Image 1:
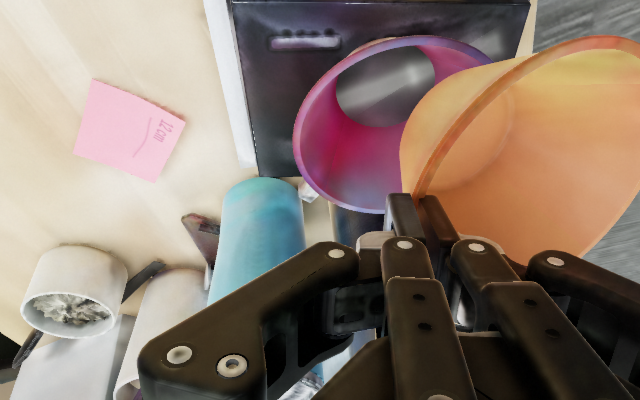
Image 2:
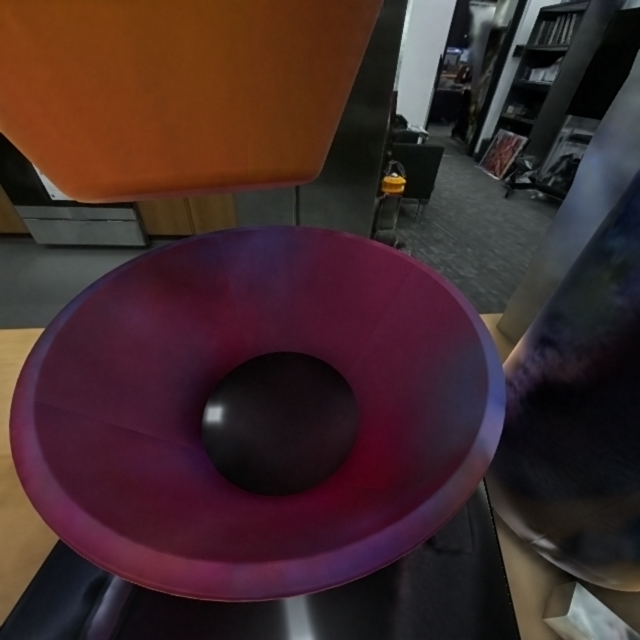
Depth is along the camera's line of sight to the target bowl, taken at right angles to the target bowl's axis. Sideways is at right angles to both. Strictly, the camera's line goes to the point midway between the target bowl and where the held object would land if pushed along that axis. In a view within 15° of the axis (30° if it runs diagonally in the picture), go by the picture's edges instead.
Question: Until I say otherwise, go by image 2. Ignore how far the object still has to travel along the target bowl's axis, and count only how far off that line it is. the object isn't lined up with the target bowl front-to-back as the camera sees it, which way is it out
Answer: back, away from the camera

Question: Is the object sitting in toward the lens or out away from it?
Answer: out

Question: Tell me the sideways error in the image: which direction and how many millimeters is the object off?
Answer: Left, 15.2 mm

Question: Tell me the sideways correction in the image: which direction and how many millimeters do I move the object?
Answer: Right, 15.2 mm

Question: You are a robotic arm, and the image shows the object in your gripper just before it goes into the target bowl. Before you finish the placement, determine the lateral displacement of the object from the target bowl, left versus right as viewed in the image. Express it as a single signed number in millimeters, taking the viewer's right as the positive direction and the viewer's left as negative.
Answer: -15.2 mm

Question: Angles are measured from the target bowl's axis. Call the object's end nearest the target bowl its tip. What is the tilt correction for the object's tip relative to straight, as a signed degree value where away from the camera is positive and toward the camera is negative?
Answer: +20°

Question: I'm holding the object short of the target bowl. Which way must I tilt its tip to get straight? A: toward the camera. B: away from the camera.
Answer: B

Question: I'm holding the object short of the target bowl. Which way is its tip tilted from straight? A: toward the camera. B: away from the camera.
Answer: A

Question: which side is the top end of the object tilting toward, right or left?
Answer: left

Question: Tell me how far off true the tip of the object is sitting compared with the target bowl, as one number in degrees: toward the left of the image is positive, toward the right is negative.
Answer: -3°

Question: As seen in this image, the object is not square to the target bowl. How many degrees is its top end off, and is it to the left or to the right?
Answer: 3 degrees, to the left
